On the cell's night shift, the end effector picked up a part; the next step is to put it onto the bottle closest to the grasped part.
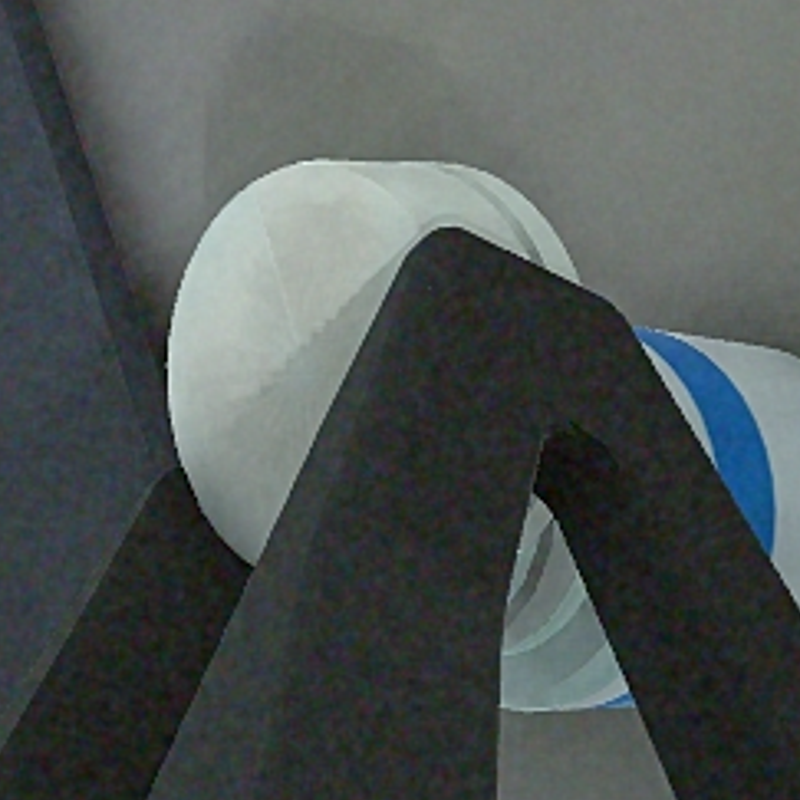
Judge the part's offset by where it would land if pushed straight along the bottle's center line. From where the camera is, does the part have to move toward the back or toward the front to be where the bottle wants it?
back

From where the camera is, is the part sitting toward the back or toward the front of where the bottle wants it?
front

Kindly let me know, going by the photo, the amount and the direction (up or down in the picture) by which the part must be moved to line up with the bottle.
Down, 9.1 mm

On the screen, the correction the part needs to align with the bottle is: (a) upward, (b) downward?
(b) downward

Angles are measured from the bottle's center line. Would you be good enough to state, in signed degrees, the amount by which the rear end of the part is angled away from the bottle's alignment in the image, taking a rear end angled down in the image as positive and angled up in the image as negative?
+5.9°

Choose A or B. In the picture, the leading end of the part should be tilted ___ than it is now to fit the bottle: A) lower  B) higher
A

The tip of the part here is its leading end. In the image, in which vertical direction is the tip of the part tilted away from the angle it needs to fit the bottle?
Up
